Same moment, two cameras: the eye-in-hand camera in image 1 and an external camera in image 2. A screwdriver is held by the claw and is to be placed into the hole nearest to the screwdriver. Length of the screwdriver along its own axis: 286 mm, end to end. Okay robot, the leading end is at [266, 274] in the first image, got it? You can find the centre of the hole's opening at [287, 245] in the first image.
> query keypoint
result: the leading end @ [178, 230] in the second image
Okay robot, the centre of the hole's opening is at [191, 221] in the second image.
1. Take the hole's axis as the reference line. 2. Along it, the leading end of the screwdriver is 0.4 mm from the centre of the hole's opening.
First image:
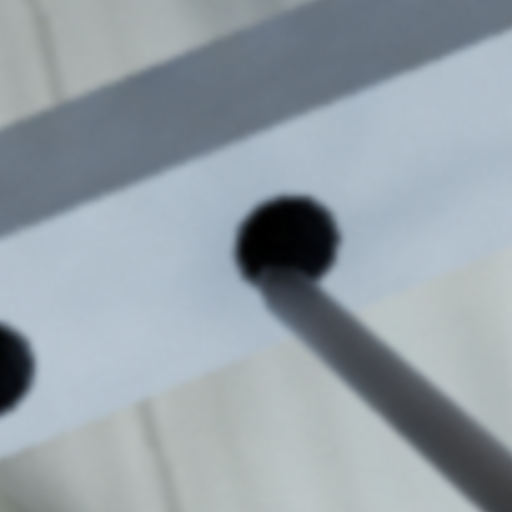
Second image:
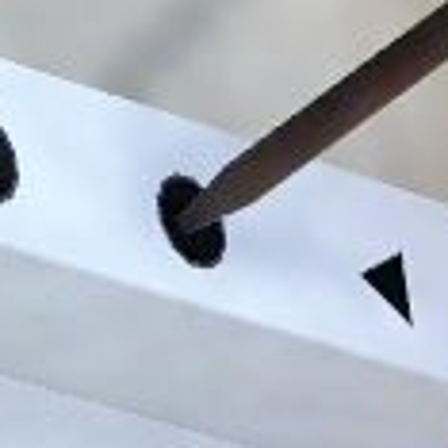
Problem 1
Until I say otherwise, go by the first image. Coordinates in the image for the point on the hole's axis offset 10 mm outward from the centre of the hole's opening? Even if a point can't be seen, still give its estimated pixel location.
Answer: [317, 286]

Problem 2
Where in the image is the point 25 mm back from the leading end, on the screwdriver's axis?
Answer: [331, 332]

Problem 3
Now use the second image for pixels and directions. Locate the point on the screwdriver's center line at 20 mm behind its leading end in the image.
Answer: [318, 126]

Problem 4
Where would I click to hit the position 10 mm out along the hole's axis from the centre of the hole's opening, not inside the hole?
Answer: [264, 187]

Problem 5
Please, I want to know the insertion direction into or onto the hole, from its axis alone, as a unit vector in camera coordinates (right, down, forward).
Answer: [-0.71, 0.34, 0.61]

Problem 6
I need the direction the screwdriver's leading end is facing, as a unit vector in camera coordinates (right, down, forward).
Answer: [-0.69, 0.51, 0.51]

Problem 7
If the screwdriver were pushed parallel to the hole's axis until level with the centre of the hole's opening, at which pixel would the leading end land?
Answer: [175, 231]

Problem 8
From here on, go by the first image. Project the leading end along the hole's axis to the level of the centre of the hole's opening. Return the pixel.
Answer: [265, 272]

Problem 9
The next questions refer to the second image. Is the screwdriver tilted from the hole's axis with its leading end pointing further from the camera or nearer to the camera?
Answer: Nearer

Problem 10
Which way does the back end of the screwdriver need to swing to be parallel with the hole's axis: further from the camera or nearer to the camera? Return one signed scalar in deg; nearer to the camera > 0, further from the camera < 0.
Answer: 7

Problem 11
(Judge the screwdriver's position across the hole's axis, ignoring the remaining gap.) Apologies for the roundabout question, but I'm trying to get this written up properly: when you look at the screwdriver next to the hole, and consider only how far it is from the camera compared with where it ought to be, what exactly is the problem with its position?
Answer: It's too close to the camera

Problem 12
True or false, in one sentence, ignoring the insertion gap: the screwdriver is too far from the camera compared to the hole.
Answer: False, it is not too far from the camera.

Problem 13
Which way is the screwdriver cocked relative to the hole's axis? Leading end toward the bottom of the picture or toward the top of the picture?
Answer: Down
